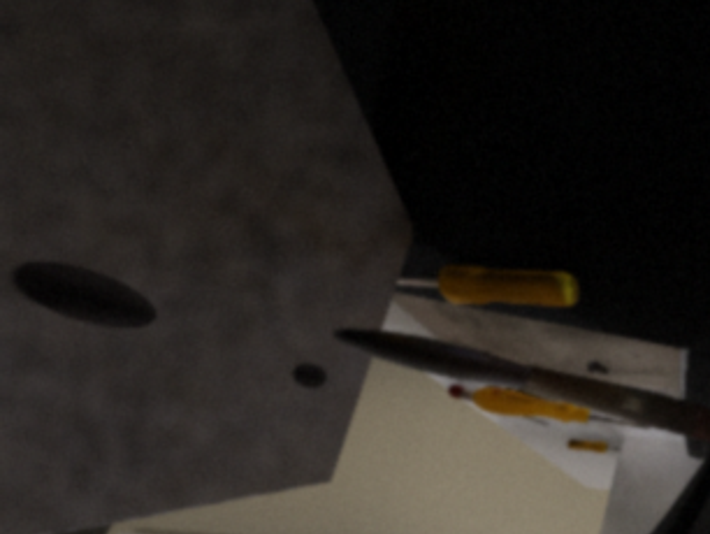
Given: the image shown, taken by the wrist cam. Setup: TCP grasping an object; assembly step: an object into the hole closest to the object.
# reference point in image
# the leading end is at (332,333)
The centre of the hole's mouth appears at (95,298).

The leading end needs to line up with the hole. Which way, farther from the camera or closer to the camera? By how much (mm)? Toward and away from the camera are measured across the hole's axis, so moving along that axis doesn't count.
2.7 mm closer
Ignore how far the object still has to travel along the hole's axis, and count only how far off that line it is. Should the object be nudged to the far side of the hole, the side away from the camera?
No
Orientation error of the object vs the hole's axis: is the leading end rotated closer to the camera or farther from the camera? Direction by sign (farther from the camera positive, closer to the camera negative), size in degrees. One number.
-9
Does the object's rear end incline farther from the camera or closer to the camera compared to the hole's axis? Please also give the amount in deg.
9° farther
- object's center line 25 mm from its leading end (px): (501,376)
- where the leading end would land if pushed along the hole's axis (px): (120,278)
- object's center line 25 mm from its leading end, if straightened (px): (502,377)
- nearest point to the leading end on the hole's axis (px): (319,352)
